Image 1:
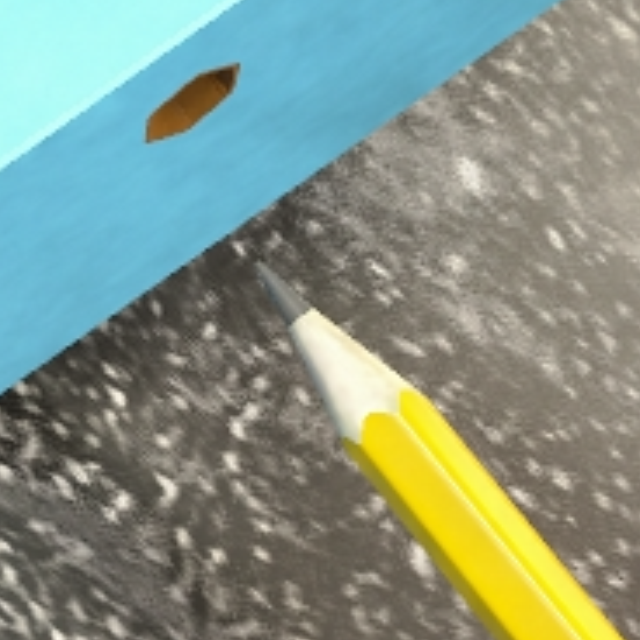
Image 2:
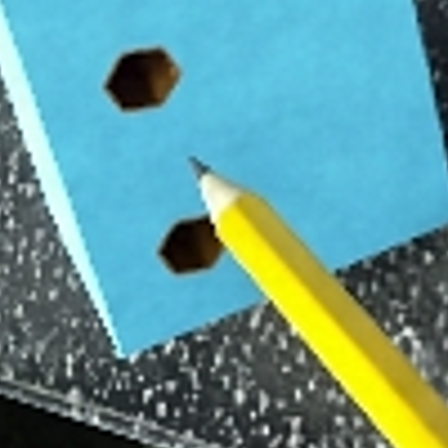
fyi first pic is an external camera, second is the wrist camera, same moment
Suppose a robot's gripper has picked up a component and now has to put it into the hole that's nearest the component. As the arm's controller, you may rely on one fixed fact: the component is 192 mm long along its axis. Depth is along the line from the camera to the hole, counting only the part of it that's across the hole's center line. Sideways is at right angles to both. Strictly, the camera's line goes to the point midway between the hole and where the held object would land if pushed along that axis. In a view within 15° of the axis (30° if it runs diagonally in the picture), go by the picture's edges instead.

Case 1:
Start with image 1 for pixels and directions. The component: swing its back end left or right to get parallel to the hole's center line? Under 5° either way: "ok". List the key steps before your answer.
Leading end at [255, 262]
30 mm back along its center line: [511, 580]
If it were straight, that would be at [502, 582]
The difference has a component of 7.7 px right
At about 13.75 px/mm, that's 7.7 / 13.75 = 0.6 mm
Its back end leans asin(0.6 / 30) = 1° that way, so its leading end points left
Final answer: ok
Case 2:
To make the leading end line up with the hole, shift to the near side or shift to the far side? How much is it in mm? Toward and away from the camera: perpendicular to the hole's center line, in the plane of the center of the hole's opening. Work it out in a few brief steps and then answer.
Image 1: leading end at [255, 262], hole at [192, 103]
Image 2: leading end at [190, 158], hole at [142, 79]
Let g be the gap along the axis, d the offset away from image 1's camera, and s the offset to the right in image 1
s ≈ -3.7 mm
In image 1 it looks 12.7 mm out along the axis: 0.94 g + 0.33 d = 12.7
In image 2 it looks 0.3 mm across the axis (right is positive): 1.0 d + 0.08 s = 0.3
Solving: g = 13.3 mm, d = 0.6 mm
Final answer: 0.6 mm to the near side
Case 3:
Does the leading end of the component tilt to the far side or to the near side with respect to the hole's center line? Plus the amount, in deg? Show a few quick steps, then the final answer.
If it were straight, the component would be seen about 74° from end-on
It's seen about 81° from end-on
Its back end leans 81 - 74 = 7° to the far side, so its leading end points to the near side
Final answer: 7° to the near side
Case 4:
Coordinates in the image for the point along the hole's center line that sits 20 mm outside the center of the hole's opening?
[346, 300]
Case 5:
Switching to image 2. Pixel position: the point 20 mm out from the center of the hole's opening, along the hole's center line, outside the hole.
[194, 169]
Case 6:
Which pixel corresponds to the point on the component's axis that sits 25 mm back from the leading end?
[283, 265]
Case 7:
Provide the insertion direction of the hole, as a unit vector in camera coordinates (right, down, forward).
[-0.42, -0.51, 0.75]
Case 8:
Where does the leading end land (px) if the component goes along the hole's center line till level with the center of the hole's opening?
[156, 100]
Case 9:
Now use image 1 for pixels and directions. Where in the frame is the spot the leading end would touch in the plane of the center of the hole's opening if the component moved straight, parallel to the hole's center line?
[156, 133]
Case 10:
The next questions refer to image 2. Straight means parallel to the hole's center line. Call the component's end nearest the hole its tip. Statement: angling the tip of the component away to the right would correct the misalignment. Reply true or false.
true
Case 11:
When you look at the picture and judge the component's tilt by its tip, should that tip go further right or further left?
The tip should go further right.
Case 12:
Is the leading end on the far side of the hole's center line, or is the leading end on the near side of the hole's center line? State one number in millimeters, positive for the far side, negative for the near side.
3.7
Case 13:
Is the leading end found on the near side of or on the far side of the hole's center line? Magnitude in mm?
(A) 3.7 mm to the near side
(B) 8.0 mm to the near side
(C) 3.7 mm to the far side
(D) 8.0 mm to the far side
C
